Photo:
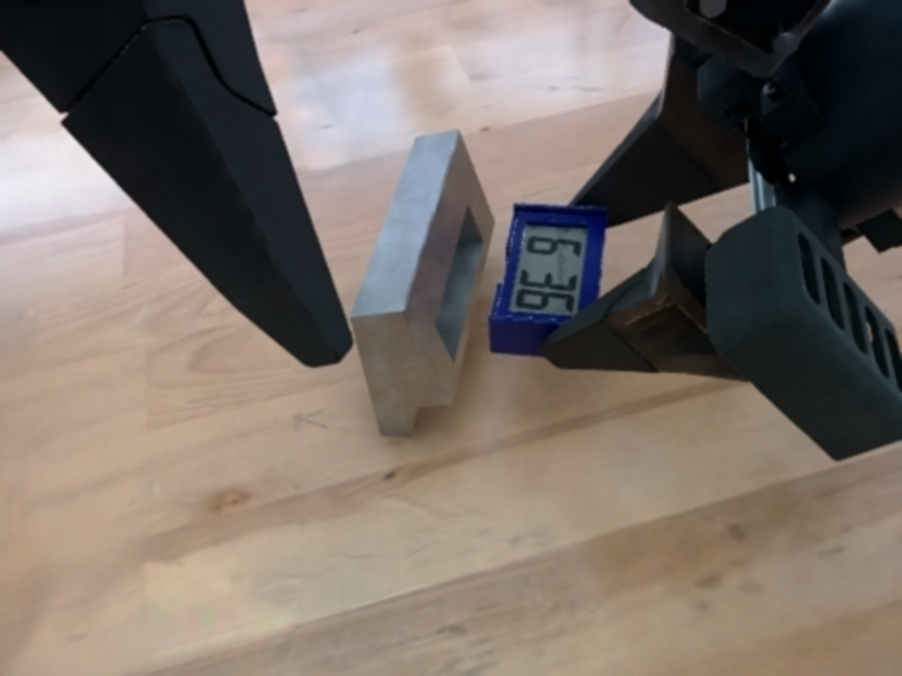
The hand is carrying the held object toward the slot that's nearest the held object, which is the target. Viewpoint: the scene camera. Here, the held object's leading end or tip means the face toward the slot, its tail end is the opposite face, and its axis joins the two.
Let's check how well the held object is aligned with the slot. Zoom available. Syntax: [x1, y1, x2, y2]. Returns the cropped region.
[390, 80, 700, 390]
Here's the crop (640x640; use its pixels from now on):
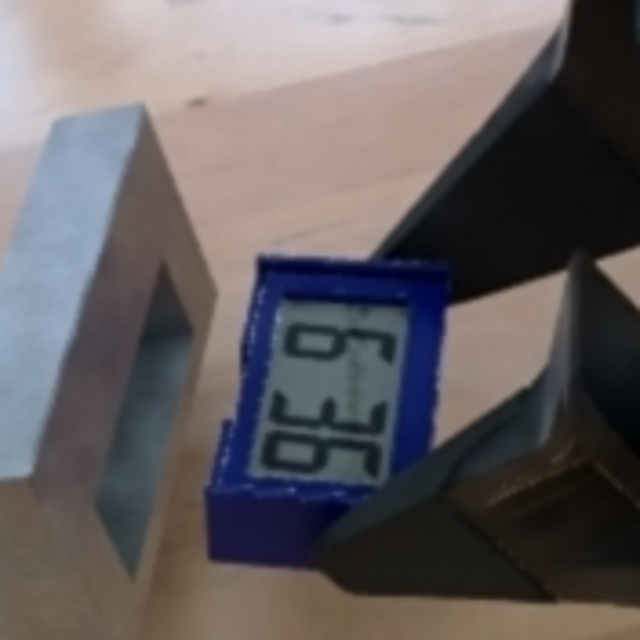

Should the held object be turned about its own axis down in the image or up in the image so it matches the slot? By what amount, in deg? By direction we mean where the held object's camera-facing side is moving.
Down, 1 degree

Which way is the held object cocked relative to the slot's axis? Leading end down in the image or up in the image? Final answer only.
Up

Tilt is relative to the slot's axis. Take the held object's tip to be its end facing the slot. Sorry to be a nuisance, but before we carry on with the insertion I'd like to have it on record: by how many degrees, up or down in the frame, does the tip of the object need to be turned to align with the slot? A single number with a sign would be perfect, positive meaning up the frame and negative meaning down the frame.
-11°

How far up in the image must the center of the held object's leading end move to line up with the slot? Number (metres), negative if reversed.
-0.0003

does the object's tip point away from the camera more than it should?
no
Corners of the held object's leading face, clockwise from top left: (256, 250), (258, 323), (206, 564), (201, 491)
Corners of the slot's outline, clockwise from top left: (162, 255), (195, 334), (133, 586), (93, 506)
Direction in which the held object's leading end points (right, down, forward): [-0.98, -0.08, 0.18]

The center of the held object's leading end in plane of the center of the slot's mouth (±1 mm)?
No
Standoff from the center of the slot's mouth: 0.0160 m
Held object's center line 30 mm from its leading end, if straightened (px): (405, 377)
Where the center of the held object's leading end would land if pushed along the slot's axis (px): (144, 411)
